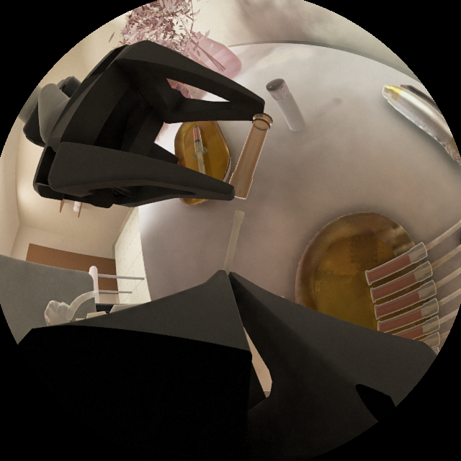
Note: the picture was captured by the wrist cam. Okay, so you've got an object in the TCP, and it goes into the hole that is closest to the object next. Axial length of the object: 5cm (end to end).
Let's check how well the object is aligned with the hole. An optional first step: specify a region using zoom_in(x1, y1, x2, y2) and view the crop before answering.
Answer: zoom_in(190, 170, 300, 280)
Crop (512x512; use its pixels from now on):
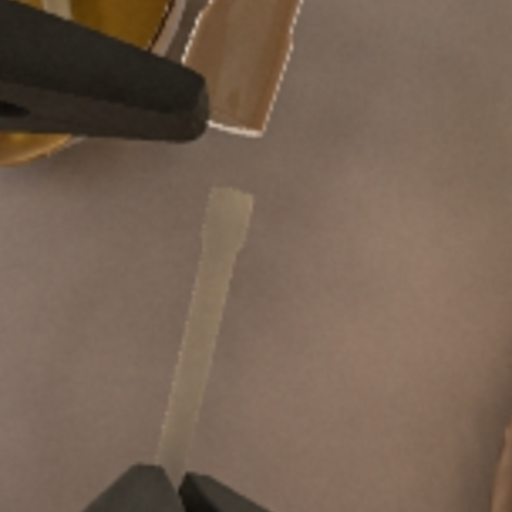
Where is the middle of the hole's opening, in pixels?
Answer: (215, 116)
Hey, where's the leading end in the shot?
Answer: (233, 189)
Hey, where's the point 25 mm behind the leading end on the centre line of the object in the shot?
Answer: (177, 435)
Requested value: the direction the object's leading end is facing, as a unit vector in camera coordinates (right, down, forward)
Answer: [0.21, -0.97, -0.13]
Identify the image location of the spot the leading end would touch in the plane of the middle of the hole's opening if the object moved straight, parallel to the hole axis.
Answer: (250, 132)
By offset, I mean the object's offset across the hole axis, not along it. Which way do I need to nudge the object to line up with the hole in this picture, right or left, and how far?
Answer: Left, 4 mm
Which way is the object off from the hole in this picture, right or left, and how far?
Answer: Right, 4 mm
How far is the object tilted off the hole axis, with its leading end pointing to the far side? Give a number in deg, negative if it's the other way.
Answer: -5
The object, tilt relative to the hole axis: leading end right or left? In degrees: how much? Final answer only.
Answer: left, 4°
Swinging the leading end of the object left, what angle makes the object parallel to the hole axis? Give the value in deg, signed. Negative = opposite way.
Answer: -4
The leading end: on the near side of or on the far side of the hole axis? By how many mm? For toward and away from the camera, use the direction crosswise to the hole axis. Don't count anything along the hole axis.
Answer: far side, 3 mm
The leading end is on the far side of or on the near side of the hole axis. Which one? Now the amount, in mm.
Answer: far side, 3 mm
